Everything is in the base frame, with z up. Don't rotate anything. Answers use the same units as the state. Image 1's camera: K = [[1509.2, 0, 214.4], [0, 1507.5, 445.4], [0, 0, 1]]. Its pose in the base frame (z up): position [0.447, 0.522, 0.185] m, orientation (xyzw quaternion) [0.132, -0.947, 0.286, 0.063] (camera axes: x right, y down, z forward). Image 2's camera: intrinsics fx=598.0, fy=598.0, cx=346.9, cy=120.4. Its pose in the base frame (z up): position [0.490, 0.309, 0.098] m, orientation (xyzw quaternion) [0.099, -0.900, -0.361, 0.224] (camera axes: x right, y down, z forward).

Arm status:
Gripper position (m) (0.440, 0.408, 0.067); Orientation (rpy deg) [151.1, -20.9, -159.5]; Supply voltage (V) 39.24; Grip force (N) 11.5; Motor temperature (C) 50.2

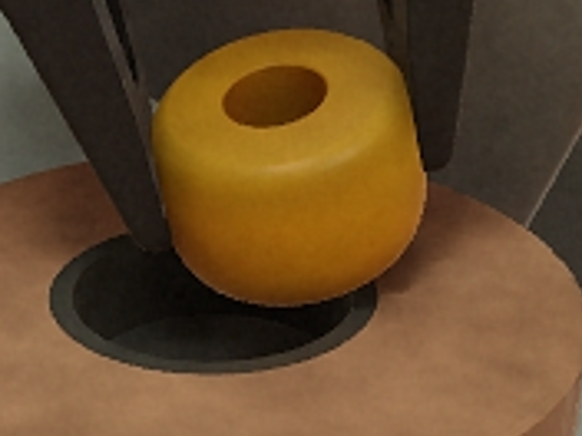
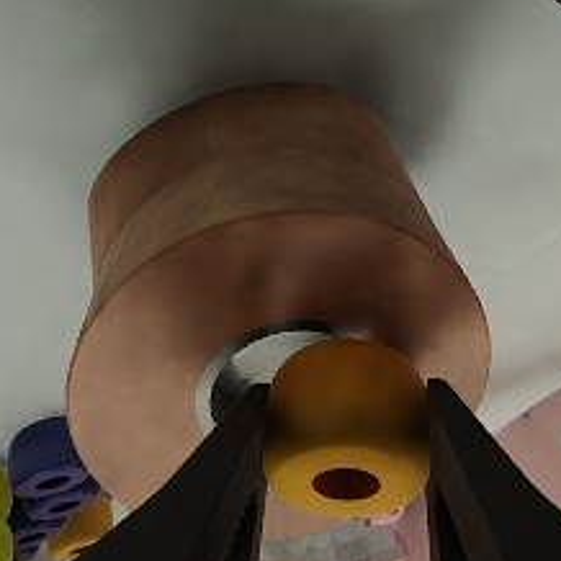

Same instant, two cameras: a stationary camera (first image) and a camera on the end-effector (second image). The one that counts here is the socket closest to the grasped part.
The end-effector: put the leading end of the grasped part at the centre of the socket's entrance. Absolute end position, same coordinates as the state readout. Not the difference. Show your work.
Now at (0.440, 0.408, 0.067)
Move by (0.008, 0.010, -0.002)
x: 0.440 + 0.008 = 0.448
y: 0.408 + 0.010 = 0.418
z: 0.067 - 0.002 = 0.065
So: (0.448, 0.418, 0.065)
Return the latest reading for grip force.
11.5 N
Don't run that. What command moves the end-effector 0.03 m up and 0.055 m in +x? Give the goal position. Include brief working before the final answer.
Now at (0.440, 0.408, 0.067)
Move by (0.055, 0.000, 0.030)
x: 0.440 + 0.055 = 0.495
y: 0.408 + 0.000 = 0.408
z: 0.067 + 0.030 = 0.097
So: (0.495, 0.408, 0.097)
